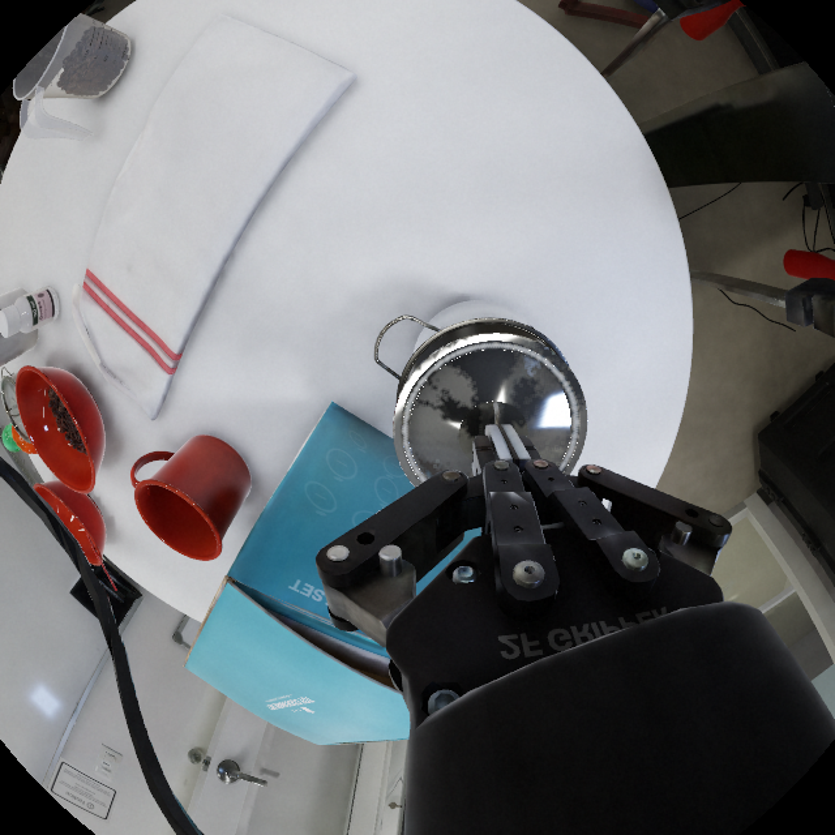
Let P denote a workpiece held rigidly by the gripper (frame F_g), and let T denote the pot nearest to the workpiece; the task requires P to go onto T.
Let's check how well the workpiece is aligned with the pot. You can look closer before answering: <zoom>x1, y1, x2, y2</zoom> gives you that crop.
<zoom>330, 310, 650, 630</zoom>
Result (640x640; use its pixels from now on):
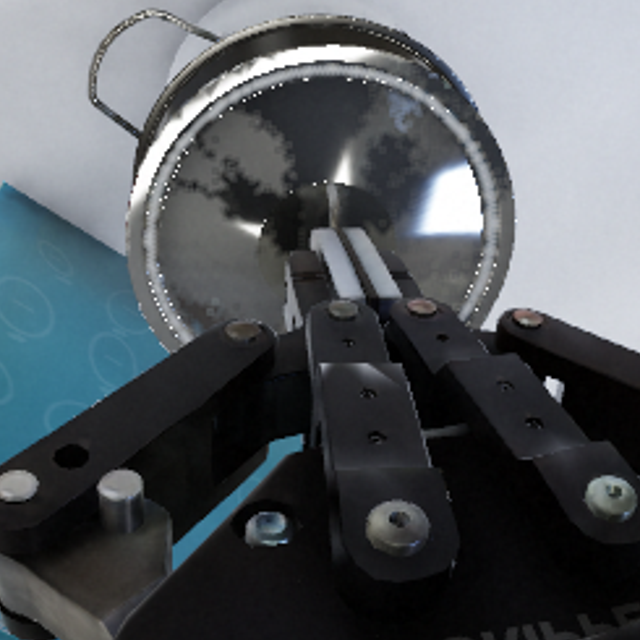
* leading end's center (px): (325, 242)
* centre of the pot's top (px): (315, 195)
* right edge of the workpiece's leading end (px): (488, 205)
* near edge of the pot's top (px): (276, 17)
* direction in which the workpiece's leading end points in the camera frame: [0.06, -0.33, 0.94]
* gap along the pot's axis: 13 mm
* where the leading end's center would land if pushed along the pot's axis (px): (320, 217)

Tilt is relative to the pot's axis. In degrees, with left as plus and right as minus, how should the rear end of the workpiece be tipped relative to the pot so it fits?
+3°

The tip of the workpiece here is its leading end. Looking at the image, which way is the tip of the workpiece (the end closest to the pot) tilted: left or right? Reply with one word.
left

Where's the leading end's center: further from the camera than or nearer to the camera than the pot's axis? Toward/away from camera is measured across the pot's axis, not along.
further

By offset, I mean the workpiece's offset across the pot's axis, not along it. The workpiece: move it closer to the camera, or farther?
Closer

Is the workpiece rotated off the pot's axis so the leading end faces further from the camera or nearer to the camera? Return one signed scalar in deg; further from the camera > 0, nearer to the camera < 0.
9

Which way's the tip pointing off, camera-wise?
Away from the camera.
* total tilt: 9°
